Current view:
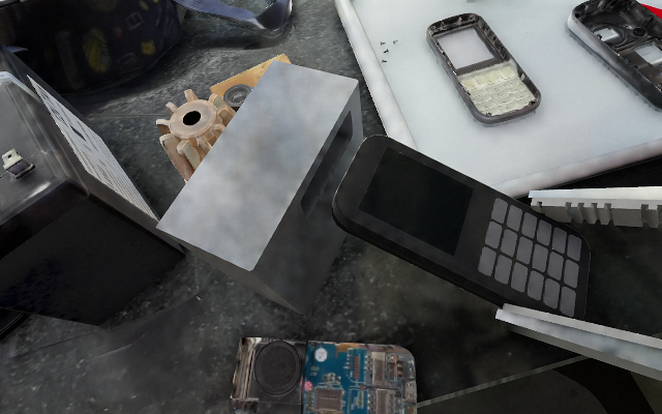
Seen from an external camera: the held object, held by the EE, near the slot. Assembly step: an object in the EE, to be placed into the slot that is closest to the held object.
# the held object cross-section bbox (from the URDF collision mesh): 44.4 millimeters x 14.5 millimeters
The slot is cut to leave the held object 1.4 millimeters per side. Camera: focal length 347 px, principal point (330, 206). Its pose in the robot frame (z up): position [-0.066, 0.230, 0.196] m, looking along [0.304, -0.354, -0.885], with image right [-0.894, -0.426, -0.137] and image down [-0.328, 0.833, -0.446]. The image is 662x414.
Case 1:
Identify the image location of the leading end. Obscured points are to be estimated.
(346, 172)

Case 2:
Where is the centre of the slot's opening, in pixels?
(329, 164)

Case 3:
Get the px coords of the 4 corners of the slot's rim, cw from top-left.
(350, 108), (353, 134), (307, 221), (298, 202)

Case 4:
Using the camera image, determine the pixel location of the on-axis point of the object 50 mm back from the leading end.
(455, 226)

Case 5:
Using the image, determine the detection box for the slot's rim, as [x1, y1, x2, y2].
[298, 108, 353, 221]

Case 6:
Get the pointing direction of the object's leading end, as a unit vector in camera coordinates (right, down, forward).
[-0.90, -0.44, 0.03]

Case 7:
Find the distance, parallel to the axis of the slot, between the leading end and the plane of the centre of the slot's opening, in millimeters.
7.3 mm

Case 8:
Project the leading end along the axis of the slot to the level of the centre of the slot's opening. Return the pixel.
(330, 167)

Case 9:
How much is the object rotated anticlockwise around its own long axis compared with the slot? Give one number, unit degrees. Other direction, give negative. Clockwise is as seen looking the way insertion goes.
-7

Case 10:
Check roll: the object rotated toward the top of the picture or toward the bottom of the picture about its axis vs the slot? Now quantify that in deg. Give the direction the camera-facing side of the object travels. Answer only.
up, 7°

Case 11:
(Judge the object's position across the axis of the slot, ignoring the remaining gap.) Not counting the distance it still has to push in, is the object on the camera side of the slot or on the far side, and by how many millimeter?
On the far side, 2.9 mm.

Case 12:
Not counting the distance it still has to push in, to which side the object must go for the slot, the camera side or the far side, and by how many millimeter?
To the camera side, 2.9 mm.

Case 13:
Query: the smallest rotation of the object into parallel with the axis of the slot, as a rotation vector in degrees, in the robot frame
[0, 17, 0]

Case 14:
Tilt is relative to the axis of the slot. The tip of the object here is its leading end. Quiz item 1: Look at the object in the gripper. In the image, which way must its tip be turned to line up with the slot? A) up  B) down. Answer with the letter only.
B

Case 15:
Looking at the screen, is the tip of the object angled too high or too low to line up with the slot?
Too high

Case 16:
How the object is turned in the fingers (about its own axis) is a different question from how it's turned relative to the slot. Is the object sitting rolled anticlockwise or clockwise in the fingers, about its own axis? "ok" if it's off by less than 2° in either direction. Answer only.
clockwise

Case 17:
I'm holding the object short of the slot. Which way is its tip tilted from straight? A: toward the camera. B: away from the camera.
A

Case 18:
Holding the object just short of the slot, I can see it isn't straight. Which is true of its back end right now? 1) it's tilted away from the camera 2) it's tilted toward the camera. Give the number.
1

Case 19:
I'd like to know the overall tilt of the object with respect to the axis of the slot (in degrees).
17°
